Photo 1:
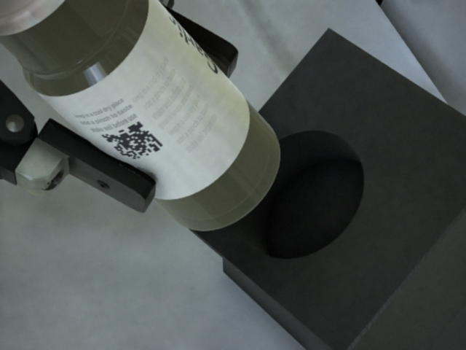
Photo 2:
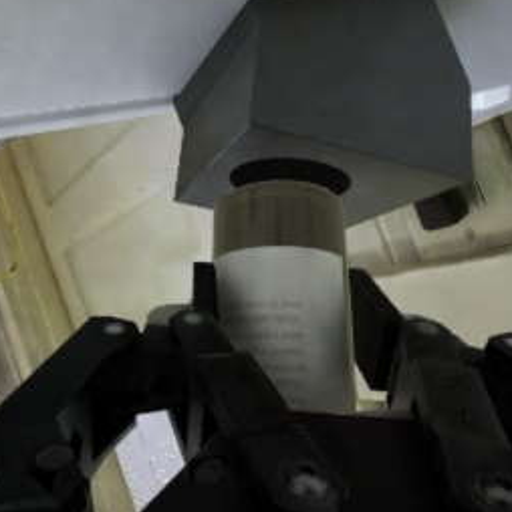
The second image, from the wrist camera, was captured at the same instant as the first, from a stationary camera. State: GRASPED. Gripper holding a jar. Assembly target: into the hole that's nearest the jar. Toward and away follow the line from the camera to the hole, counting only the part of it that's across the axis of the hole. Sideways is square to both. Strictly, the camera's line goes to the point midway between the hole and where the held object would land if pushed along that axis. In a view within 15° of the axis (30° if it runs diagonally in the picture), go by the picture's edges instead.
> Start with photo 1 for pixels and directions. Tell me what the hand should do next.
Tilt the jar's rear end 2.2° toward the bottom of the picture and 6.4° toward the viewer, pivoting on its leading end. Move the jar 12.2 mm toward the top of the picture and 14.7 mm toward the viewer. Then slide it straight in.
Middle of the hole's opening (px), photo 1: (299, 193)
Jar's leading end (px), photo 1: (224, 175)
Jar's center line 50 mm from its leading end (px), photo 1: (140, 89)
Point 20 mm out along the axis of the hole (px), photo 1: (271, 166)
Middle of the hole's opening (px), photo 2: (288, 182)
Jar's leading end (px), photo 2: (277, 205)
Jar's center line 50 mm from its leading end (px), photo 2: (279, 354)
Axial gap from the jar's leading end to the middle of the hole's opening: 16.1 mm
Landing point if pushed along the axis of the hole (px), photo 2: (280, 162)
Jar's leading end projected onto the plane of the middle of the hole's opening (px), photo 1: (247, 196)
